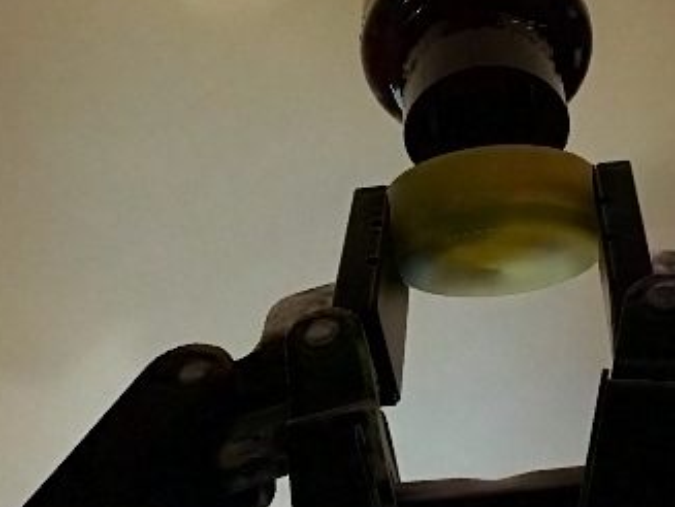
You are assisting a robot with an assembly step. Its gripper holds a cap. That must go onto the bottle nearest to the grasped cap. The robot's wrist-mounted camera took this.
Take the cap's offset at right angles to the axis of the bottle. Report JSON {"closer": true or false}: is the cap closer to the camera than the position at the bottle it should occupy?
{"closer": false}

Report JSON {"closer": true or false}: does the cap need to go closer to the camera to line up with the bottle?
{"closer": true}

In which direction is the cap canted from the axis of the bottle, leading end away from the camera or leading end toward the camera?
Toward

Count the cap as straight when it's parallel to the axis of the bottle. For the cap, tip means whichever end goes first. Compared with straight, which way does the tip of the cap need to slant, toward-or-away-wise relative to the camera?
Away from the camera

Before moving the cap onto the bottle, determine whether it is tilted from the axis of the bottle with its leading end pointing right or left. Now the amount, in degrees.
0 degrees
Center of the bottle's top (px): [487, 133]
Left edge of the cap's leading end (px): [385, 204]
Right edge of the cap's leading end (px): [598, 181]
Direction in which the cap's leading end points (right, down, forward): [-0.10, -0.93, 0.36]
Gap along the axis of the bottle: 14.9 mm
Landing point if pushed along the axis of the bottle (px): [486, 141]
